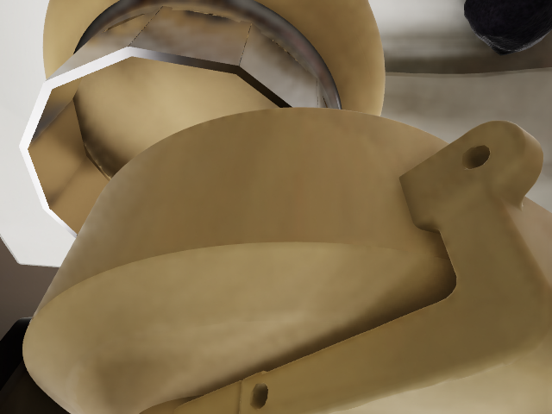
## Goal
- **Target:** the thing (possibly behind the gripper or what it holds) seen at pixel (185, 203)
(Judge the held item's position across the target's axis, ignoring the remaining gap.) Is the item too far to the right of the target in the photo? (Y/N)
Y
